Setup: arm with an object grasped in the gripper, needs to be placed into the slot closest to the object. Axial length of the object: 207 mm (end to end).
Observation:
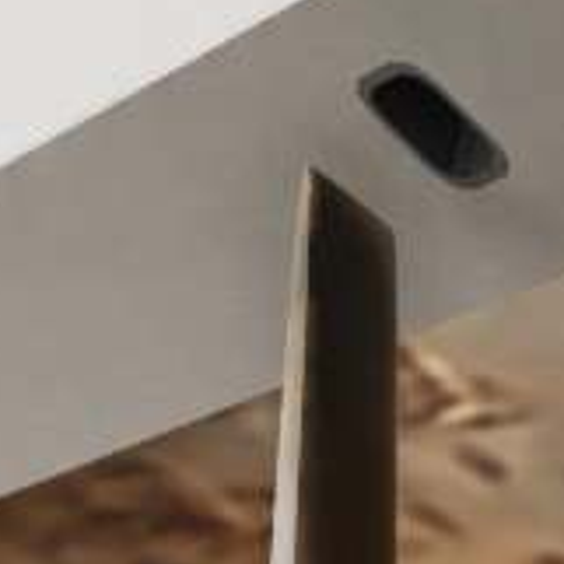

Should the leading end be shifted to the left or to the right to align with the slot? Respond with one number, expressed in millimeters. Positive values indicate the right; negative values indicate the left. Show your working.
Leading end at [350, 199], slot at [433, 127]
Gap along the axis ≈ 8.0 mm
Pushed straight in, it lands at [374, 118]
Its miss has a component of 59.4 px to the left
Scale that way ≈ 14.04 px/mm
Offset = 59.4 / 14.04 = 4.2 mm
Answer: 4.2
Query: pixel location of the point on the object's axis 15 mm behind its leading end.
[343, 373]
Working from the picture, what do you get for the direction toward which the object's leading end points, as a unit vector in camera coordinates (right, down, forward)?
[0.01, -0.75, 0.66]
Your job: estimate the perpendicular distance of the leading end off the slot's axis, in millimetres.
4.3
